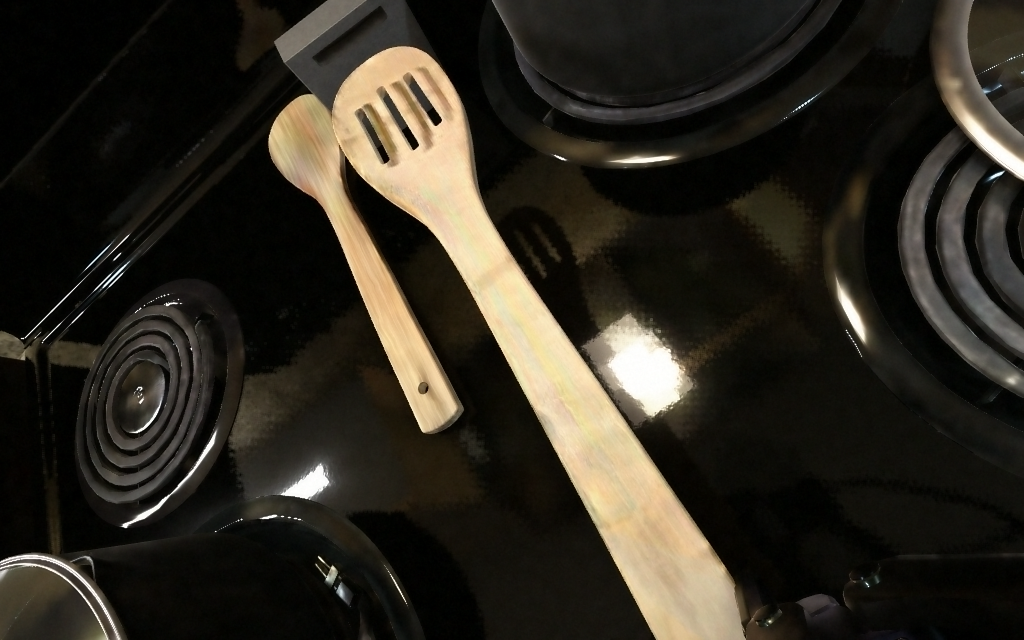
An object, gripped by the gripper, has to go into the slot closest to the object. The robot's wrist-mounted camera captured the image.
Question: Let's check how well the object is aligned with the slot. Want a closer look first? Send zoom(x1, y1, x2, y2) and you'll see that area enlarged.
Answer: zoom(190, 0, 600, 410)
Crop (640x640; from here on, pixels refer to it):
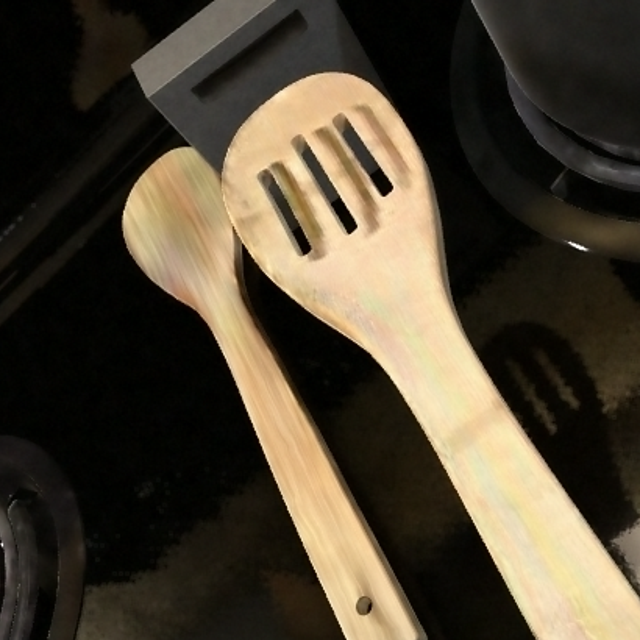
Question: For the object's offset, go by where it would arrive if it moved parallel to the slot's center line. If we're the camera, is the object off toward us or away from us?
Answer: toward us
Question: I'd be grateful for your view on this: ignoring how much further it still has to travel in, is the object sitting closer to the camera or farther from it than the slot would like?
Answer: closer
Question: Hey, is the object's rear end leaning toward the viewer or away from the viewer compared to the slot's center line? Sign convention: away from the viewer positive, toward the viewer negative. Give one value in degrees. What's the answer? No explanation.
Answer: -0.6
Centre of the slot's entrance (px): (251, 60)
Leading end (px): (276, 102)
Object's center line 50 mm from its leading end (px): (333, 197)
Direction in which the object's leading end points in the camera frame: [-0.45, -0.77, 0.45]
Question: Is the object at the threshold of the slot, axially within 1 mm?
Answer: No
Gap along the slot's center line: 4.41 cm
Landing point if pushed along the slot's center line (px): (233, 31)
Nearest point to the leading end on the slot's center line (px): (294, 131)
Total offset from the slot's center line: 1.13 cm
